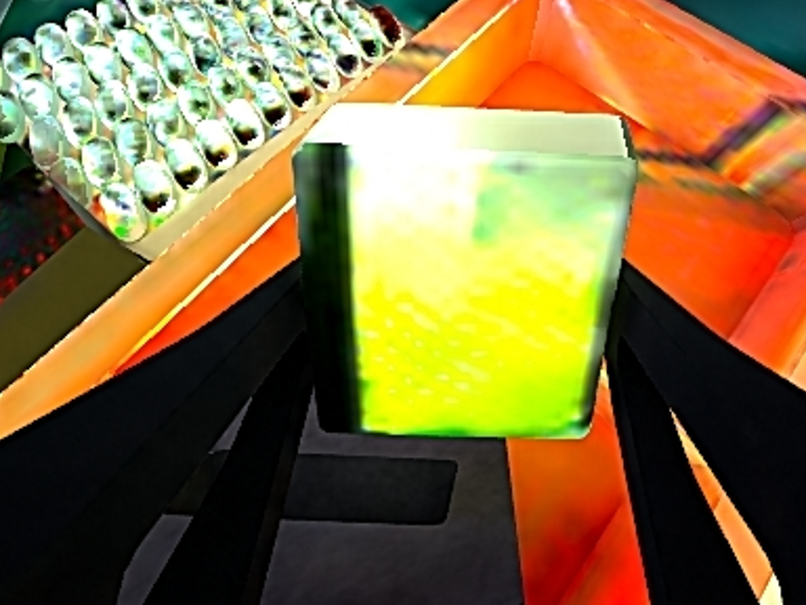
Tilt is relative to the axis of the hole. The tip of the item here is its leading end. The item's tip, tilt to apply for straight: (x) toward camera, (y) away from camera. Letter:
x
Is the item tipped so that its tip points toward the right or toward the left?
Its tip points toward the right.
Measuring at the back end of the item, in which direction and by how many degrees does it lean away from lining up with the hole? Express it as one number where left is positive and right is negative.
+3°
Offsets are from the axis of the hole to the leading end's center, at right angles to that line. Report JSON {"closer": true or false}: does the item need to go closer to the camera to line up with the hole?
{"closer": false}
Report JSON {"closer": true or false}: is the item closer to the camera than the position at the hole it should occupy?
{"closer": true}
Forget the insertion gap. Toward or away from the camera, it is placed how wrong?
Too much toward the camera
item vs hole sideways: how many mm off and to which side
28 mm, right
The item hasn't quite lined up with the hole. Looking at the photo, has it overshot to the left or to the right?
It has overshot to the right.
